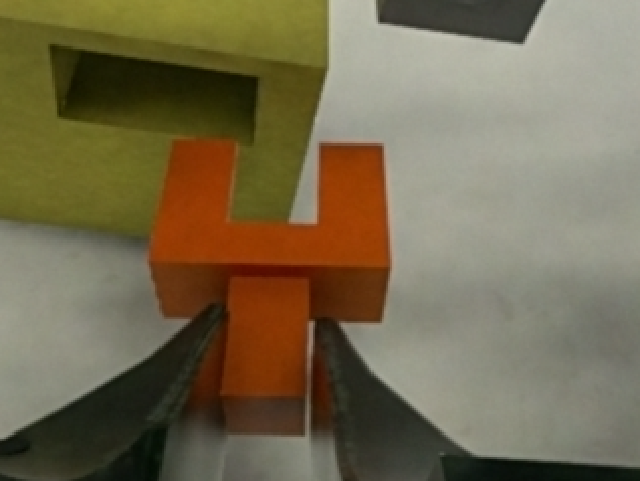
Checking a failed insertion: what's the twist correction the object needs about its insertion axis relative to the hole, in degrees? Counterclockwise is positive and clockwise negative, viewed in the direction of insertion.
-9.8°
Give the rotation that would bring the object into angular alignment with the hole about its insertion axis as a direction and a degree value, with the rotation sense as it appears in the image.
clockwise 9.8 deg
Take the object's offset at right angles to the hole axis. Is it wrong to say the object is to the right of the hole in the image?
No
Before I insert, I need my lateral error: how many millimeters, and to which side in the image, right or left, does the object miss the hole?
32 mm, right
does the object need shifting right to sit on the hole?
no
